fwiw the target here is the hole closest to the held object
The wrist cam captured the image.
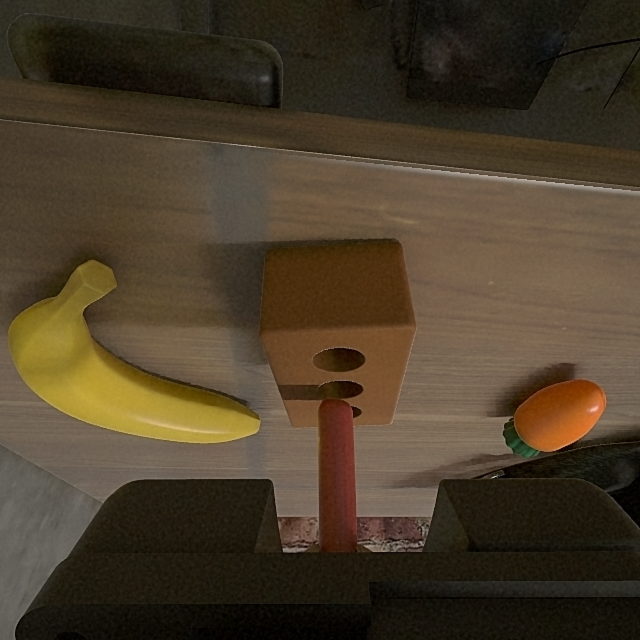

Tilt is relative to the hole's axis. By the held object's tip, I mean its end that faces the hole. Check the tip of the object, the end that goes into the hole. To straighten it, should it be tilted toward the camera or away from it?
Toward the camera

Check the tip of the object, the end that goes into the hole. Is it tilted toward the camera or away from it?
Away from it

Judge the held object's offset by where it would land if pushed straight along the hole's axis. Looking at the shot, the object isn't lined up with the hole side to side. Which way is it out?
Left

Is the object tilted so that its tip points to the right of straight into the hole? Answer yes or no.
yes

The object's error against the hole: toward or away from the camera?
Away

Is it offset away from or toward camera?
Away

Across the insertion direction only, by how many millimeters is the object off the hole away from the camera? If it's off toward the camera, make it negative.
+2 mm
